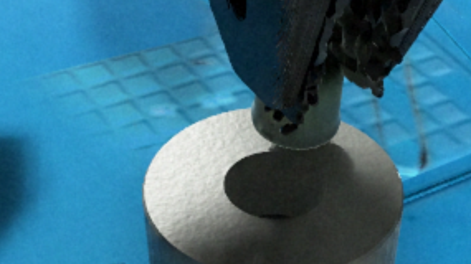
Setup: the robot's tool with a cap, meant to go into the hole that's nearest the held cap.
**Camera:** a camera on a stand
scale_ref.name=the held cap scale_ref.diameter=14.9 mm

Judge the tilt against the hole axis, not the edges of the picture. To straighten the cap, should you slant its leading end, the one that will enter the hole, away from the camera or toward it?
toward

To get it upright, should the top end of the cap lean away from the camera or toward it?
away

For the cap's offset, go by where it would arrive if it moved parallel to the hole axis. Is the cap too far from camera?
Yes

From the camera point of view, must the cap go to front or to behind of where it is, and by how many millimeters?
To front, 11 mm

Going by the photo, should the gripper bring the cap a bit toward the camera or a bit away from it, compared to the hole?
A bit toward the camera, 11 mm.

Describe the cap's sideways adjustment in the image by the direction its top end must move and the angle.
Left, 3°

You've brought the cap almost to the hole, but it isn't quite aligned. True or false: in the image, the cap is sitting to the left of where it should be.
False

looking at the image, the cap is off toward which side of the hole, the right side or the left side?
the right side

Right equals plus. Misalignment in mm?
3 mm
